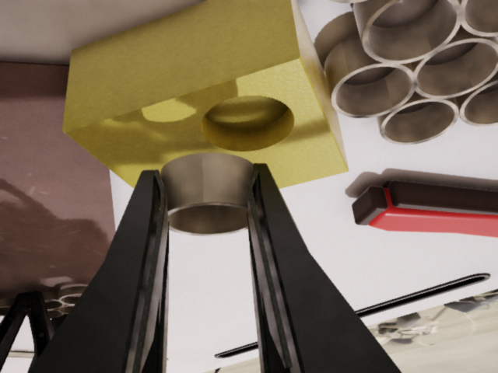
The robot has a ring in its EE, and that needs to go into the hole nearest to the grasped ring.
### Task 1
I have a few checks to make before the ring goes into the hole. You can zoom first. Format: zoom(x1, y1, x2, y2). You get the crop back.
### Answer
zoom(20, 30, 330, 340)
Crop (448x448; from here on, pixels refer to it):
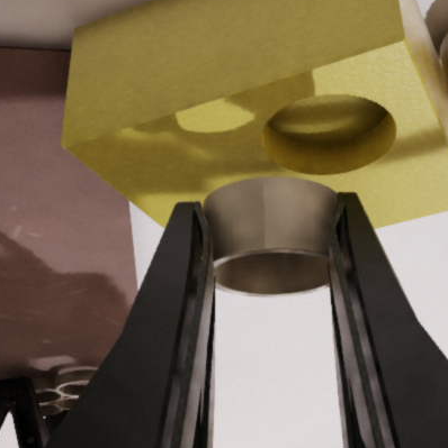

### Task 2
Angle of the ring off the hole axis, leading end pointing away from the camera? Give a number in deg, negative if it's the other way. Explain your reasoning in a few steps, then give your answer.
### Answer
If it were straight, the ring would be seen about 59° from end-on
It's seen about 66° from end-on
Its back end leans 66 - 59 = 7° away from the camera, so its leading end points toward the camera
=> -7

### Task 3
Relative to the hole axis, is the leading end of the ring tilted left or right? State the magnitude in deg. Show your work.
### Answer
Leading end at (273, 207)
10 mm back along its center line: (274, 258)
If it were straight, that would be at (275, 256)
The difference has a component of 1.6 px left
At about 5.66 px/mm, that's 1.6 / 5.66 = 0.3 mm
Its back end leans asin(0.3 / 10) = 2° that way, so its leading end points right
=> 2° right
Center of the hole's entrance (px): (329, 137)
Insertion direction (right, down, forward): [-0.08, -0.87, 0.49]
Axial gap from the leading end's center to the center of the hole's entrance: 14.9 mm
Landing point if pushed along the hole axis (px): (269, 141)
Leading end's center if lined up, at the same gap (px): (335, 203)
